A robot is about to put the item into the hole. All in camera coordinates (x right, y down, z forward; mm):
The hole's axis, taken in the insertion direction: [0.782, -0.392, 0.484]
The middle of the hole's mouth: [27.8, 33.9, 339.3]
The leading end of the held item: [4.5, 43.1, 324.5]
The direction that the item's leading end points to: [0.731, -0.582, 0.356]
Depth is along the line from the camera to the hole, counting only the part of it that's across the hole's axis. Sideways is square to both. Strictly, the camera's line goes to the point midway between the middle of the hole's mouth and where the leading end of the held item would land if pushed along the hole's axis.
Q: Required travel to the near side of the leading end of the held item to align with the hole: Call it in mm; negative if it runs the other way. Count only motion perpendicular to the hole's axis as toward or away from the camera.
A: -1
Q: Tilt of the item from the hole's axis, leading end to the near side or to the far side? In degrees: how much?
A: near side, 9°
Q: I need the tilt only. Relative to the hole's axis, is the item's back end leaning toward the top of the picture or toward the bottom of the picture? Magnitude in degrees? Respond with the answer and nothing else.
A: down, 10°
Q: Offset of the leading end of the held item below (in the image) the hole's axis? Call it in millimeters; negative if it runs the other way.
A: -2
